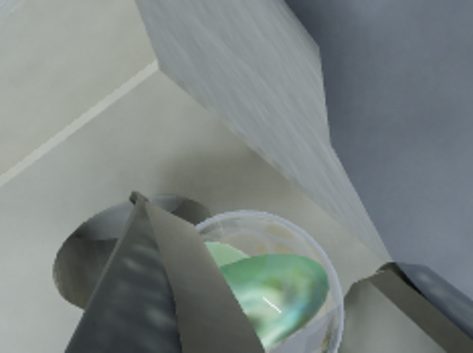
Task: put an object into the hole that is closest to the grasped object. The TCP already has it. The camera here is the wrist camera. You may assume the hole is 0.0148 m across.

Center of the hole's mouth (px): (139, 257)
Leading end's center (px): (220, 231)
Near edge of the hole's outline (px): (119, 203)
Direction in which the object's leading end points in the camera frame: [-0.26, -0.62, 0.74]
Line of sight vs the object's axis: 56.7°
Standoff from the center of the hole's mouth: 4.6 mm
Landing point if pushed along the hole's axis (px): (203, 187)
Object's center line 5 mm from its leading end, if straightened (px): (239, 283)

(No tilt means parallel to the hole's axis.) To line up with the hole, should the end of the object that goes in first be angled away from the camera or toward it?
away

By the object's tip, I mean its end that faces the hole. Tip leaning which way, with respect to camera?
Toward the camera.

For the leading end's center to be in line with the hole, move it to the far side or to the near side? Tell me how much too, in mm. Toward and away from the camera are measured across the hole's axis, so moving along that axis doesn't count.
5.8 mm to the far side

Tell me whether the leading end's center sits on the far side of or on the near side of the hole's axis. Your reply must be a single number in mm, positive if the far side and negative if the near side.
-5.8
